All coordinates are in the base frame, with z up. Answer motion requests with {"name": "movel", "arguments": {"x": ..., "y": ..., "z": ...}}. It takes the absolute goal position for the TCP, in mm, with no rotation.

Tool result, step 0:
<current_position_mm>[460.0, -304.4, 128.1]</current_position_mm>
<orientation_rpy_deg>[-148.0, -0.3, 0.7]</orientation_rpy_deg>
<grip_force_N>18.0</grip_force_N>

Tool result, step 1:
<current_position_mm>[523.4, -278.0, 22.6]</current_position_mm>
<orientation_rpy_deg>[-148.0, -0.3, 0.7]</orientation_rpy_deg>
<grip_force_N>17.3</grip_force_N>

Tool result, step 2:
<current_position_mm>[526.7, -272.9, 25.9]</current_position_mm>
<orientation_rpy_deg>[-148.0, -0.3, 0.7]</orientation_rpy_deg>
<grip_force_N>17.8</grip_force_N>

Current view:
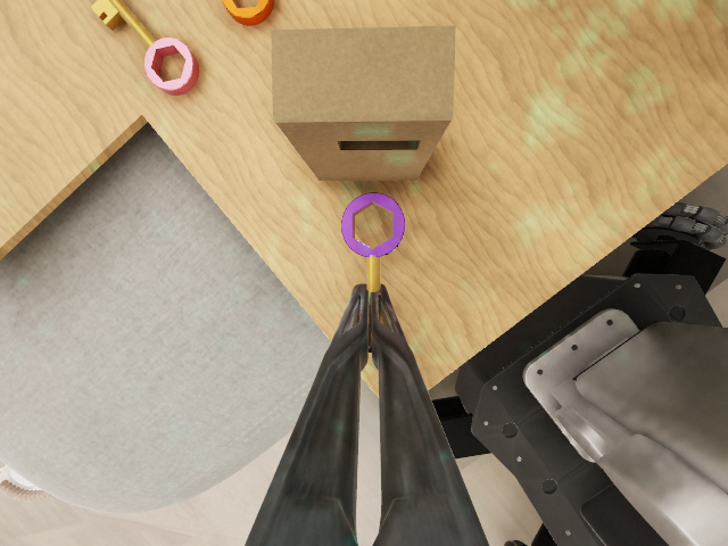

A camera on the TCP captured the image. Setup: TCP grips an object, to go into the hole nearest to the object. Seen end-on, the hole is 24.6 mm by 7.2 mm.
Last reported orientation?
[-148.0, -0.3, 0.7]
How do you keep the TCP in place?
{"name": "movel", "arguments": {"x": 526.7, "y": -272.9, "z": 25.9}}
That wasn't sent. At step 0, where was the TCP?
[460.0, -304.4, 128.1]
